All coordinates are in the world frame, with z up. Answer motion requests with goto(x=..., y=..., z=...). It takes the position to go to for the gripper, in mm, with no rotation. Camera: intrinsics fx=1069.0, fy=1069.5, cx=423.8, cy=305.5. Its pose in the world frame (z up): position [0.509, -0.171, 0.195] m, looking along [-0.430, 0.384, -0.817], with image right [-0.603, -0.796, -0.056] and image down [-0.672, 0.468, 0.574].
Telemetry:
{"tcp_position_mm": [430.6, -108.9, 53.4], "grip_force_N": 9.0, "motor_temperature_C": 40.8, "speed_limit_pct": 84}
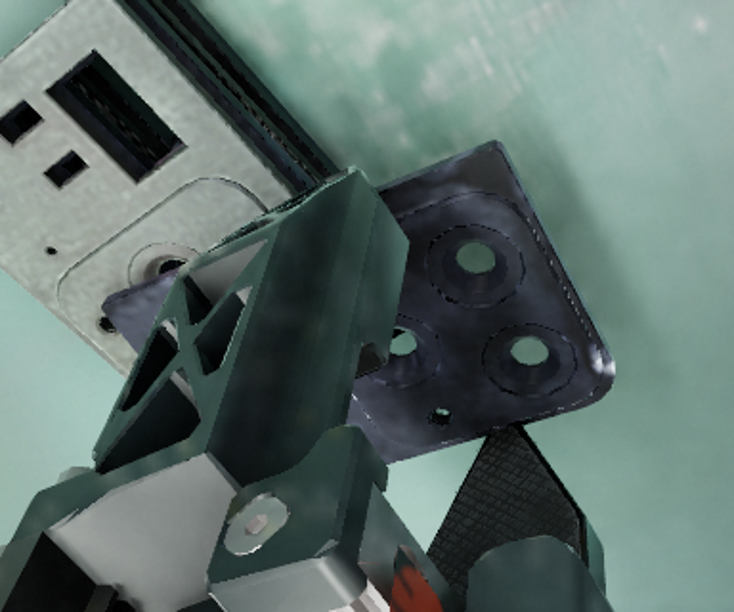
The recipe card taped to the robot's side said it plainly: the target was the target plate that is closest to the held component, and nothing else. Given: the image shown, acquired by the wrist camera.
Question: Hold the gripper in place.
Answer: goto(x=430.6, y=-108.9, z=53.4)
